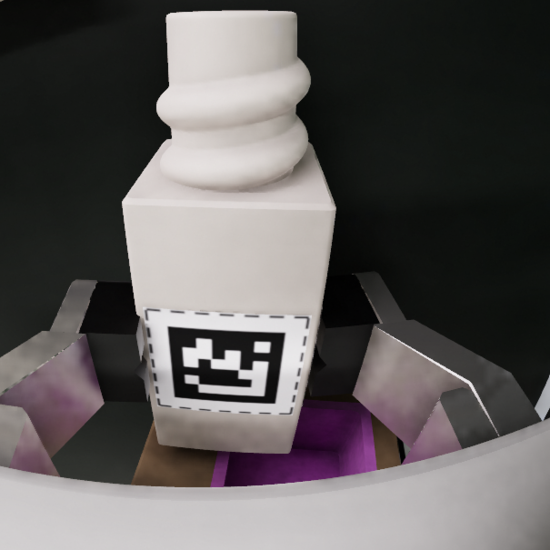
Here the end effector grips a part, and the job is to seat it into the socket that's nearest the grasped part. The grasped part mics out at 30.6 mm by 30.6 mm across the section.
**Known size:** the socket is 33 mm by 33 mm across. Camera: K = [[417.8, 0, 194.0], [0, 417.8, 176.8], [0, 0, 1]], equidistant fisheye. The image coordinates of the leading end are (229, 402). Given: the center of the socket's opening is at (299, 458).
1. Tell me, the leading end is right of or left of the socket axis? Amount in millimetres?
left, 20.2 mm
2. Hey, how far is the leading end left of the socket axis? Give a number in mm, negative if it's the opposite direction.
20.2
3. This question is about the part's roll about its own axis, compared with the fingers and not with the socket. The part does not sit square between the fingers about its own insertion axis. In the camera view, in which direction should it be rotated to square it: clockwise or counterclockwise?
Counterclockwise
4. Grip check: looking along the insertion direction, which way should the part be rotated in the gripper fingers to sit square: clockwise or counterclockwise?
Counterclockwise
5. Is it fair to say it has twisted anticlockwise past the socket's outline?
Yes
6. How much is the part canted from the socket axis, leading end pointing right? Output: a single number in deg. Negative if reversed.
4
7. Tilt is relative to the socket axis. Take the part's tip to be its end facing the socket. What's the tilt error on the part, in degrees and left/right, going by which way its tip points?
4° right
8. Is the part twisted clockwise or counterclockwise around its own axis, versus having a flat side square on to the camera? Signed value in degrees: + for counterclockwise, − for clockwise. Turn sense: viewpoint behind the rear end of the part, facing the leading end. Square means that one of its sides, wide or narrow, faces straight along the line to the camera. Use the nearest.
-3
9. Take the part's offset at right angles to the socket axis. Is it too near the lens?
No
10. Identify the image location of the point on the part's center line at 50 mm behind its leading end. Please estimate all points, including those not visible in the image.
(233, 230)
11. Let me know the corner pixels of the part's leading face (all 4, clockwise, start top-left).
(179, 356), (288, 362), (290, 455), (157, 445)
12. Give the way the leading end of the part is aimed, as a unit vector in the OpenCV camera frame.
[0.03, 0.93, 0.37]
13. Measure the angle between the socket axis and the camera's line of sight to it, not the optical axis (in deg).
32°
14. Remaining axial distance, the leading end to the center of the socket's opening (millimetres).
4.3 mm
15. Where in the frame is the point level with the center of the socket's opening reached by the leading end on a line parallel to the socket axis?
(227, 412)
